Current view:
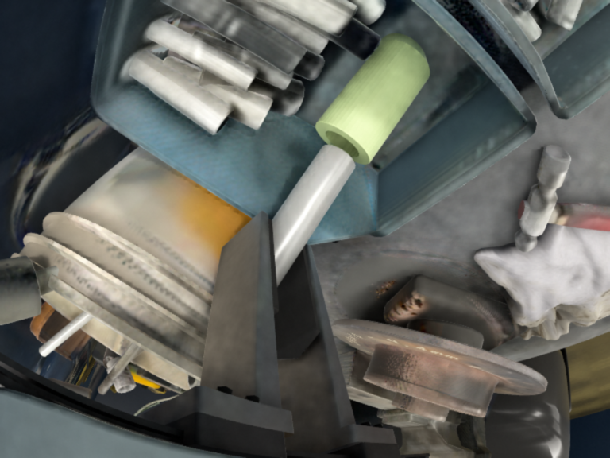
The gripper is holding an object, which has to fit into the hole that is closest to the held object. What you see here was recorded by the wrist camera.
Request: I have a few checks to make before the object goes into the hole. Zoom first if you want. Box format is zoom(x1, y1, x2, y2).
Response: zoom(210, 110, 400, 300)
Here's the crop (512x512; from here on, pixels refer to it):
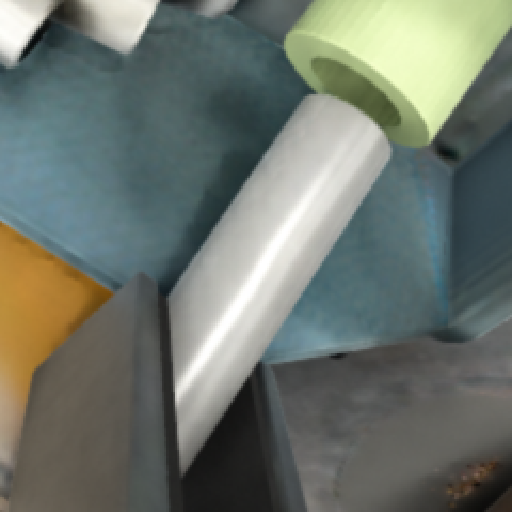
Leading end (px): (348, 124)
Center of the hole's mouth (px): (355, 92)
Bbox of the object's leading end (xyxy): [304, 90, 394, 157]
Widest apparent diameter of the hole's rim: 110 px
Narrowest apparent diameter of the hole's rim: 34 px
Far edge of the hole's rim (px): (346, 105)
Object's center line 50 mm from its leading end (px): (195, 354)
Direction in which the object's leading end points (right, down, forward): [0.54, -0.83, 0.13]
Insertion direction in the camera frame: [0.58, -0.81, 0.03]
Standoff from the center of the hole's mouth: 5.3 mm
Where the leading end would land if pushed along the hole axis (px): (365, 102)
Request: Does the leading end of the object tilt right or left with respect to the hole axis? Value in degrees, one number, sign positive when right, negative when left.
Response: -2
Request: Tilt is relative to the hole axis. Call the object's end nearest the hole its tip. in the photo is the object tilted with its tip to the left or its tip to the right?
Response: left
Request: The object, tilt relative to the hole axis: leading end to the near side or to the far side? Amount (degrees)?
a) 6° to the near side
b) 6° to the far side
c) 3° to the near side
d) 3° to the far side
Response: b
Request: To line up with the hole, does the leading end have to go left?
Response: Yes
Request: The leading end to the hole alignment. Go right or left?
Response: Left
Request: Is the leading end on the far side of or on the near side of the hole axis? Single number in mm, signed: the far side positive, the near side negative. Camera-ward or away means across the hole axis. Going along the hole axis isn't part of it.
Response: 1.5
